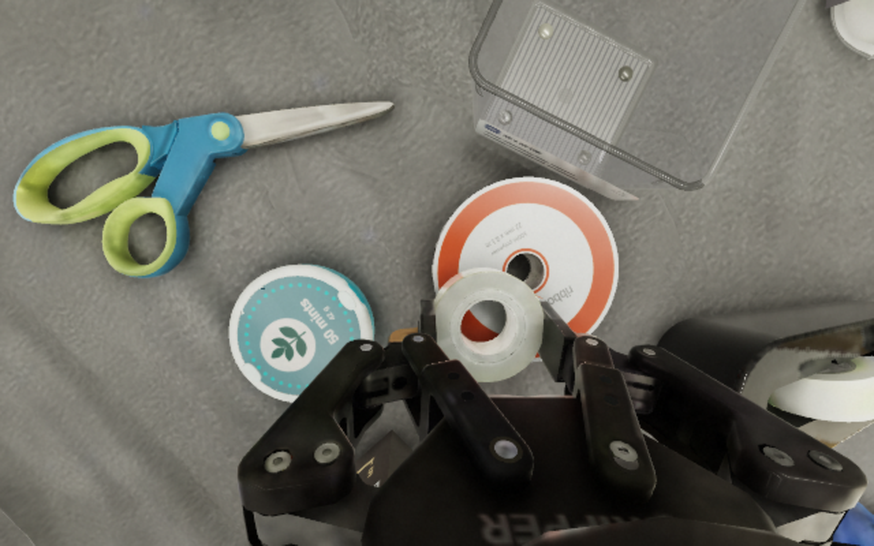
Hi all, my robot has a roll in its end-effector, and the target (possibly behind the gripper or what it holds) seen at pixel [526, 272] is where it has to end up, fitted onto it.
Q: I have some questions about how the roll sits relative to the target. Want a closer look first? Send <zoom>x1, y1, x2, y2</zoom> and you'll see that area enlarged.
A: <zoom>210, 110, 620, 520</zoom>
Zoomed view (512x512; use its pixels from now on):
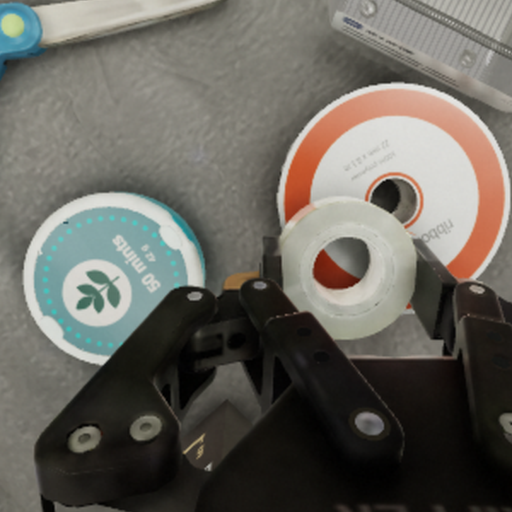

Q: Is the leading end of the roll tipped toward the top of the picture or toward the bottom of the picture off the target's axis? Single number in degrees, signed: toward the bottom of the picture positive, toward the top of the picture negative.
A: -1

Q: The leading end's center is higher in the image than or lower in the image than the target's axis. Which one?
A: lower
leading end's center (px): (342, 257)
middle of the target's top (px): (394, 202)
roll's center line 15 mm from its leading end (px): (349, 266)
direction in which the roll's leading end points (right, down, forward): [-0.04, -0.11, 0.99]
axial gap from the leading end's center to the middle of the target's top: 4.9 mm
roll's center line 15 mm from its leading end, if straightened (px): (349, 266)
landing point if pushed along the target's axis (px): (340, 254)
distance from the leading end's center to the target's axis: 32.0 mm
